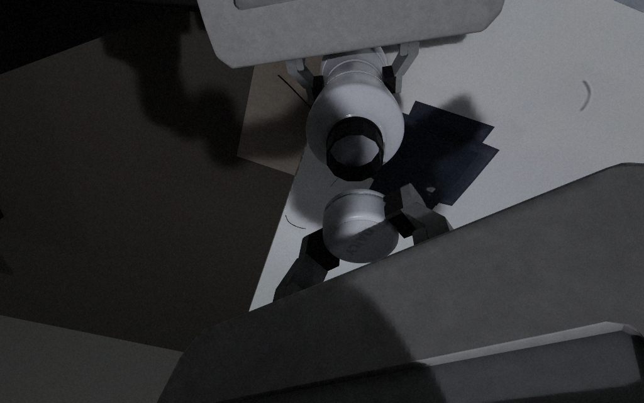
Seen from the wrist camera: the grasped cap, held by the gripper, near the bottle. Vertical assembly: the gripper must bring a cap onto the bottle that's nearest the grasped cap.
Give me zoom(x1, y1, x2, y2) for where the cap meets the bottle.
zoom(280, 100, 460, 280)
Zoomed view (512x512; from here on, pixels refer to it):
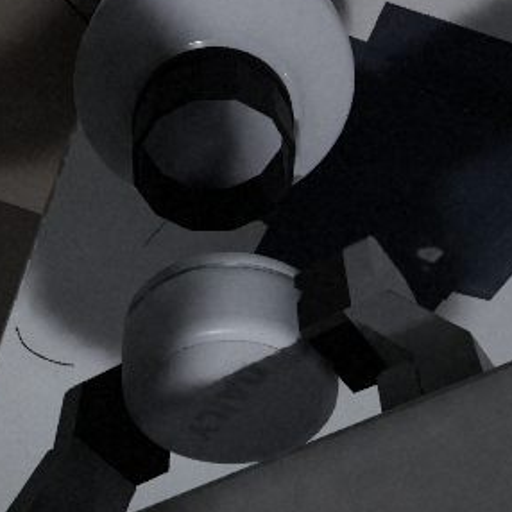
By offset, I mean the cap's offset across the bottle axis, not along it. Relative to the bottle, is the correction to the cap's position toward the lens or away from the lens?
Toward the lens
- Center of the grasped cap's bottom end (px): (227, 330)
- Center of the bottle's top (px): (212, 166)
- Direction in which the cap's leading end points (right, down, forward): [0.07, -0.66, 0.75]
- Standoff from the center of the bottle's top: 31 mm
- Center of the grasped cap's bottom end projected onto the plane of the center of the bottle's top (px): (224, 234)
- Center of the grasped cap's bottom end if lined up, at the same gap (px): (214, 260)
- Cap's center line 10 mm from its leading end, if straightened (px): (228, 368)
